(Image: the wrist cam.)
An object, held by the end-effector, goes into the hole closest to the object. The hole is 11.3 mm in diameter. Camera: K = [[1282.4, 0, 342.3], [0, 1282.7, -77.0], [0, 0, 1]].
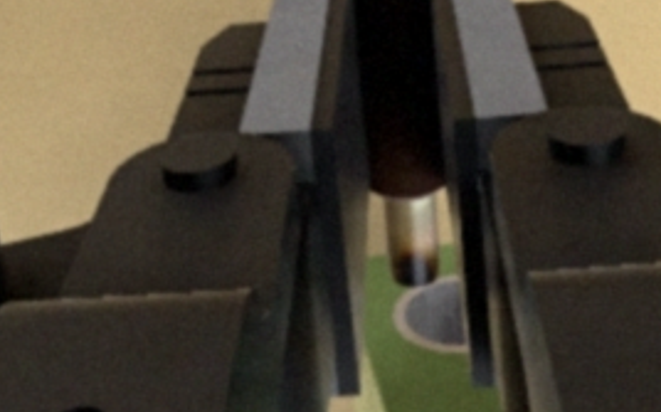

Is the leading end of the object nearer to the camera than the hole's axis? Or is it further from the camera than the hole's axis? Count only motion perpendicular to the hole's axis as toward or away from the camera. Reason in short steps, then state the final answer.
Leading end at (415, 273), hole at (457, 311)
Gap along the axis ≈ 6.2 mm
Pushed straight in, it lands at (419, 325)
Its miss has a component of 11.1 px nearer to the camera
Scale that way ≈ 5.7 px/mm
Offset = 11.1 / 5.7 = 1.9 mm
=> Nearer
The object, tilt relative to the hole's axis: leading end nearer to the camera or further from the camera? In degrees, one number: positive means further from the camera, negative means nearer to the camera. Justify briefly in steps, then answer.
Leading end at (415, 273)
20 mm back along its center line: (400, 96)
If it were straight, that would be at (400, 97)
The difference has a component of 0.3 px further from the camera
At about 4.41 px/mm, that's 0.3 / 4.41 = 0.1 mm
Its rear end leans asin(0.1 / 20) = 0° that way
=> 0
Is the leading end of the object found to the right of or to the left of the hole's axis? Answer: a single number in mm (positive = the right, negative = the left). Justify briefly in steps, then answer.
Leading end at (415, 273), hole at (457, 311)
Gap along the axis ≈ 6.2 mm
Pushed straight in, it lands at (419, 325)
Its miss has a component of 39.2 px to the left
Scale that way ≈ 9.53 px/mm
Offset = 39.2 / 9.53 = 4.1 mm
=> -4.1
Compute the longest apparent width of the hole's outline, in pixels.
107
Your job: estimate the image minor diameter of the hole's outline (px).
63
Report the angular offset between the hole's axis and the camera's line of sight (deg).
55
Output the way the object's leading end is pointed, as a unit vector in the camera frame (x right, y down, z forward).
[0.09, 0.95, 0.30]
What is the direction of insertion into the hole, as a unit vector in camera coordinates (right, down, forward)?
[0.09, 0.95, 0.30]
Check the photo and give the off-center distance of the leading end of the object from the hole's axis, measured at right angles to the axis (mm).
4.5
